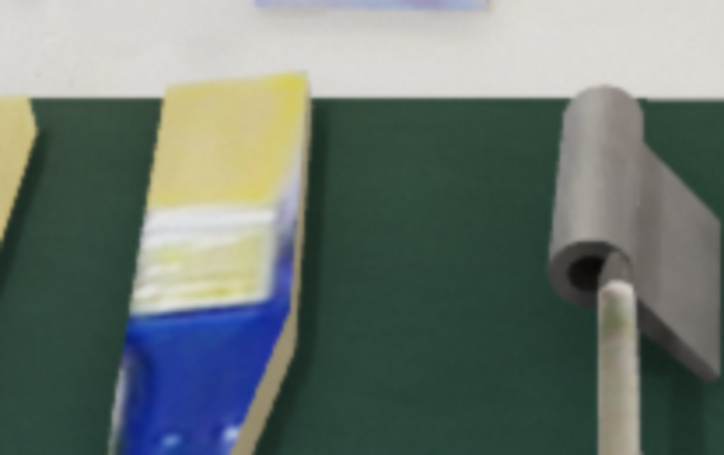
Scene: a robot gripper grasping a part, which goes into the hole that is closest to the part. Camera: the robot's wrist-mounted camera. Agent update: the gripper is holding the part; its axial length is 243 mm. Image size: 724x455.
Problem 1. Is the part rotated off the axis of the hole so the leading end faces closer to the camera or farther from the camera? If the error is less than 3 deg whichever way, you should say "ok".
ok

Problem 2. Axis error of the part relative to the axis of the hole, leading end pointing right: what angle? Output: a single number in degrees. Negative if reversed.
-4

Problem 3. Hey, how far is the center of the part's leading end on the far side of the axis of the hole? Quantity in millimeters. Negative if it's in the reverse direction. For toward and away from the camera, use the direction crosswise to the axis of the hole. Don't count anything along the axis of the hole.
-6.1

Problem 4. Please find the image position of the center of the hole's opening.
(591, 274)

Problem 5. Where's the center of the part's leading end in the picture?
(615, 255)

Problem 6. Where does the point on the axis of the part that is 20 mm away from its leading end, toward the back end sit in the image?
(619, 338)

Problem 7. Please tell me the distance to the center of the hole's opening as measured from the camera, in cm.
28.8 cm

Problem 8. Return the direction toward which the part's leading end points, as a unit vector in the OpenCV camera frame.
[0.05, -0.78, 0.63]

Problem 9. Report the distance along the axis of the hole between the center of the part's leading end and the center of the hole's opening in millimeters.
2.6 mm

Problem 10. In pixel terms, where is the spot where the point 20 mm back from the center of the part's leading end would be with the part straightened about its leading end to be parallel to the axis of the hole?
(610, 338)

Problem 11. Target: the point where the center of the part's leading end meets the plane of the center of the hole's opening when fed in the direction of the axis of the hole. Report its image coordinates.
(616, 245)

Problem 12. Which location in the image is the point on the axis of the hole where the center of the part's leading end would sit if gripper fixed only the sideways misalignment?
(590, 284)
